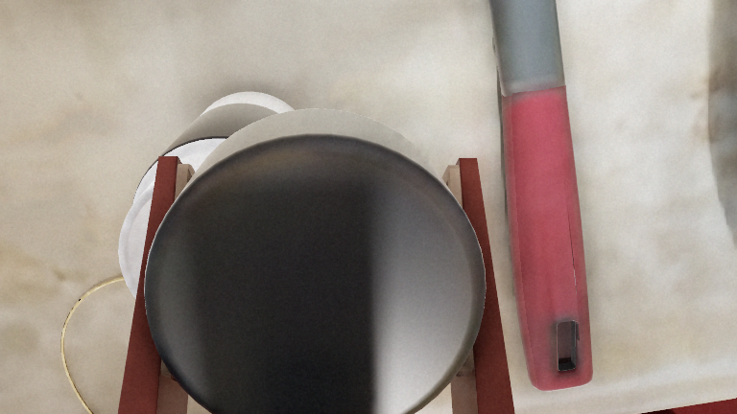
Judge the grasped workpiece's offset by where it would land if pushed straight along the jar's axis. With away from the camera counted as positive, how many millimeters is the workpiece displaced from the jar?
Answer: -20.3 mm

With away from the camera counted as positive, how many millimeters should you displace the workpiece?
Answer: 20.3 mm

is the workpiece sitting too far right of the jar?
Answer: yes
